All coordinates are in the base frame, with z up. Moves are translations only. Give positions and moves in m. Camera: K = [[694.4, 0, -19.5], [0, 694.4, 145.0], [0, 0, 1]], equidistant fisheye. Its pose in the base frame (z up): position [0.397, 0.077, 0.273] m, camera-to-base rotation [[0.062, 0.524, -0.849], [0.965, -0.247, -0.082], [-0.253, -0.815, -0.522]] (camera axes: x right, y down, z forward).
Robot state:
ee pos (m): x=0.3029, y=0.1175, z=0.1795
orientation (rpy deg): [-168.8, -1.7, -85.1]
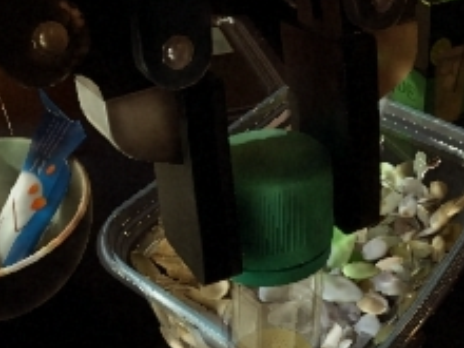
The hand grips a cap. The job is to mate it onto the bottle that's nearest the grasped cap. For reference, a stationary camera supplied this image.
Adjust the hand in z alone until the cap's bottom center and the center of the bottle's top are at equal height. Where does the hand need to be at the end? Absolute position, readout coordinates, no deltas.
x=0.3029, y=0.1175, z=0.1721

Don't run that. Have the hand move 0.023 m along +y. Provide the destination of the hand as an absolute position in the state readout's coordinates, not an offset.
x=0.3029, y=0.1405, z=0.1795
